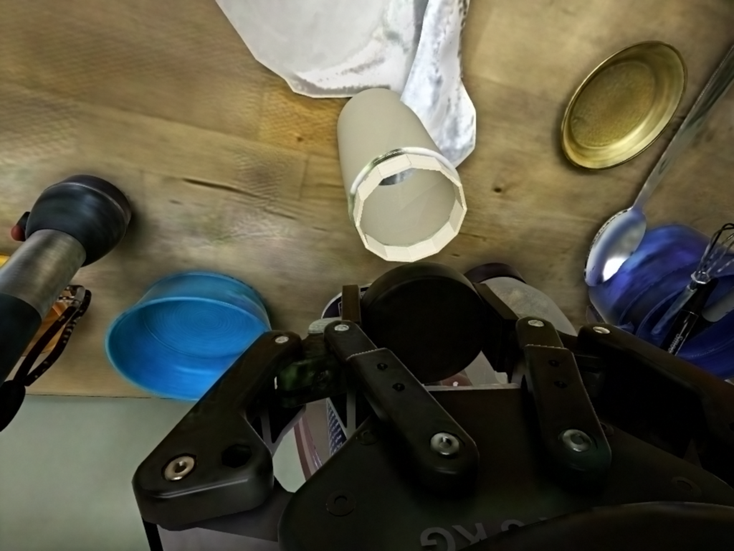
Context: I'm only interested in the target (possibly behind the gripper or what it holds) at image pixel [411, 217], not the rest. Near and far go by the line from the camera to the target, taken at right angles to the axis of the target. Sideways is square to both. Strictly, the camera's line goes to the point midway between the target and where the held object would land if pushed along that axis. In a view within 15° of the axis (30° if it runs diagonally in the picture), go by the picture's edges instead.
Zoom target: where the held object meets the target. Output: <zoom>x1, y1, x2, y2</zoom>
<zoom>270, 160, 570, 460</zoom>
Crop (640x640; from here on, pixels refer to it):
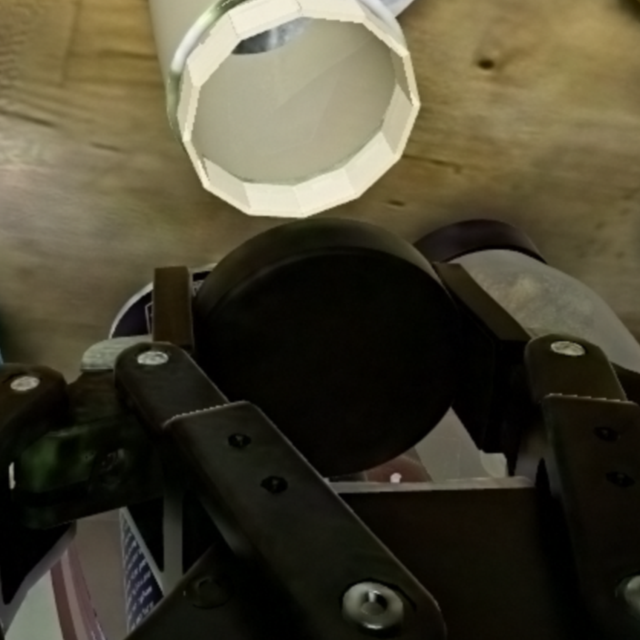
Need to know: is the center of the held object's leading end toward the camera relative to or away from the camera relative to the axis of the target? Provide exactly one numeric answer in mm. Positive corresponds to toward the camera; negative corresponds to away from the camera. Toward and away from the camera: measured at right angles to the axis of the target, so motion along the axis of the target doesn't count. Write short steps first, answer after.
Leading end at (316, 334), target at (302, 123)
Gap along the axis ≈ 20.6 mm
Pushed straight on, it lands at (292, 265)
Its miss has a component of 128.3 px away from the camera
Scale that way ≈ 3.88 px/mm
Offset = 128.3 / 3.88 = 33.1 mm
Answer: -33.1
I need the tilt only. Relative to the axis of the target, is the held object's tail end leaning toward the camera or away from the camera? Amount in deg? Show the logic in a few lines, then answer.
Leading end at (316, 334)
10 mm back along its center line: (326, 363)
If it were straight, that would be at (329, 372)
The difference has a component of 8.6 px toward the camera
At about 3.49 px/mm, that's 8.6 / 3.49 = 2.5 mm
Its tail end leans asin(2.5 / 10) = 14° that way, so its leading end points away from the camera
Answer: toward, 14°
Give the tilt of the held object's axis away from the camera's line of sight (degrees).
34°
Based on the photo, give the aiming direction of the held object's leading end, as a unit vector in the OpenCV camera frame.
[-0.07, -0.44, 0.90]
